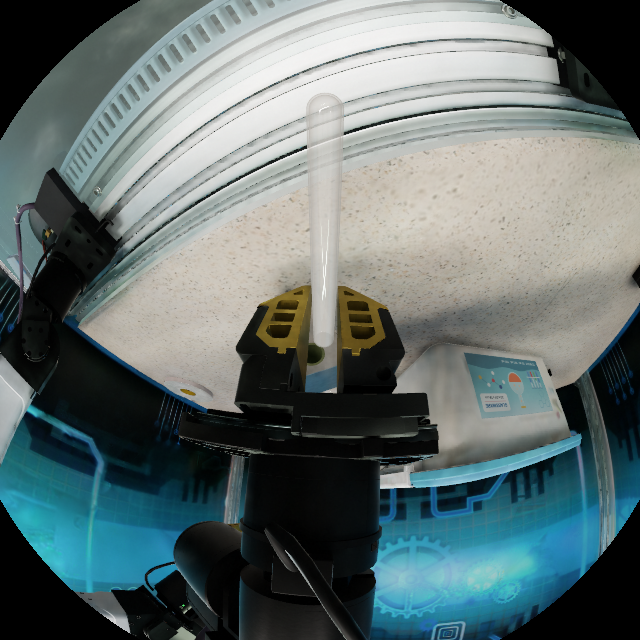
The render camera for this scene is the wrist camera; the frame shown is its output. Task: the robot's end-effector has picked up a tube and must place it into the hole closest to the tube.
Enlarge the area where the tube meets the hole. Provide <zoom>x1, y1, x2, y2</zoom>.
<zoom>270, 290, 370, 390</zoom>
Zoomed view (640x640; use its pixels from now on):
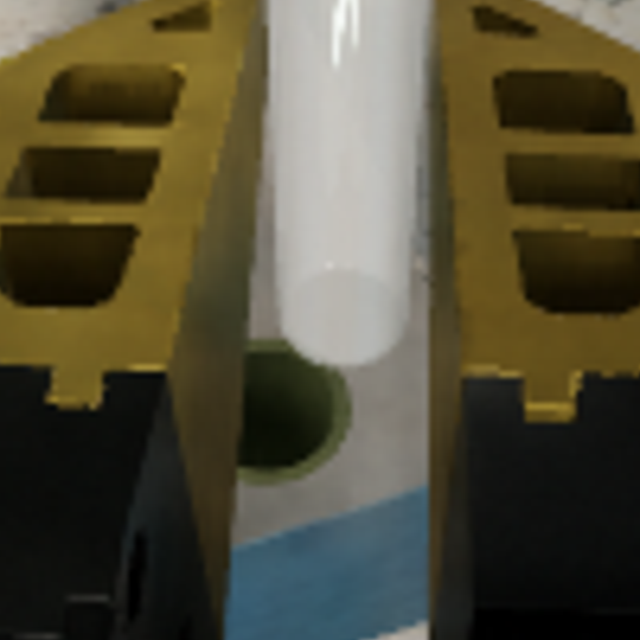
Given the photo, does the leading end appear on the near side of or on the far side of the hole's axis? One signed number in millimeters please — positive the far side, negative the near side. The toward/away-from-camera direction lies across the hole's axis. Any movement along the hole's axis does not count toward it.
-0.4
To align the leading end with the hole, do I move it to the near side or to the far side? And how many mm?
Far side, 0.4 mm
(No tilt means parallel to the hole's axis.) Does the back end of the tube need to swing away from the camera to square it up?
No
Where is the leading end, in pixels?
(343, 315)
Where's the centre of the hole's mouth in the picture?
(266, 409)
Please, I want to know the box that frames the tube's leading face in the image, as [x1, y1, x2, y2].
[279, 265, 407, 368]
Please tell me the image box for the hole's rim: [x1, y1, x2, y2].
[197, 350, 335, 470]
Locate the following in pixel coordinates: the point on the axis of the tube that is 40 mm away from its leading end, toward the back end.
(346, 66)
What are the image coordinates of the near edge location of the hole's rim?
(267, 471)
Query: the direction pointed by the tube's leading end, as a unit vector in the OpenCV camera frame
[0.00, 0.65, 0.76]
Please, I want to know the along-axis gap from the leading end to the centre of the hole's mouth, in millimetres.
21.6 mm
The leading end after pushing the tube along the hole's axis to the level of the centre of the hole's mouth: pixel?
(342, 409)
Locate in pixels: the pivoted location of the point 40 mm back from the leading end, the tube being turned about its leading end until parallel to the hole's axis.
(345, 83)
